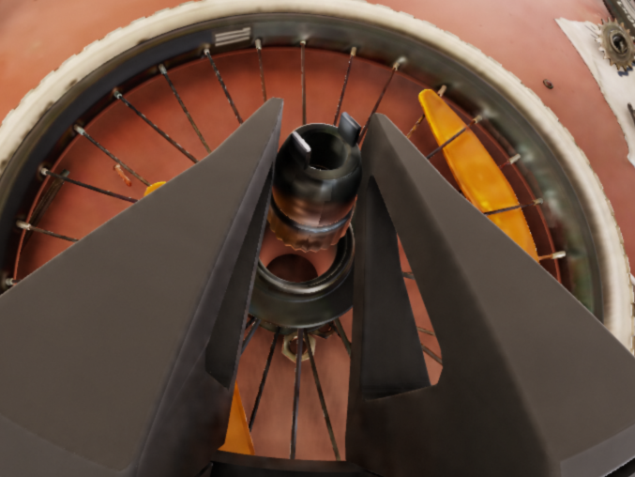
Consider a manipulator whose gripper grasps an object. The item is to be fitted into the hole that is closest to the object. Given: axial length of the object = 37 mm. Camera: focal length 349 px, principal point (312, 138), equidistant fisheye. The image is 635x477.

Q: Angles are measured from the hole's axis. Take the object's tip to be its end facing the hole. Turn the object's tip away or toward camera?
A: away

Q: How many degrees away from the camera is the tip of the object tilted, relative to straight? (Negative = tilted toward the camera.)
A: -8.0°

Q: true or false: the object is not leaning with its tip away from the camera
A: true

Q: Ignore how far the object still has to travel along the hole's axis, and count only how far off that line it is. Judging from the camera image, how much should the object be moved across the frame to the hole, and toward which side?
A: 1.7 mm toward the left

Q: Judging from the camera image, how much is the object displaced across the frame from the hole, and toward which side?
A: 1.7 mm toward the right

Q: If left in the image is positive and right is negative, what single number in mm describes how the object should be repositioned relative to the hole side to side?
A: +1.7 mm
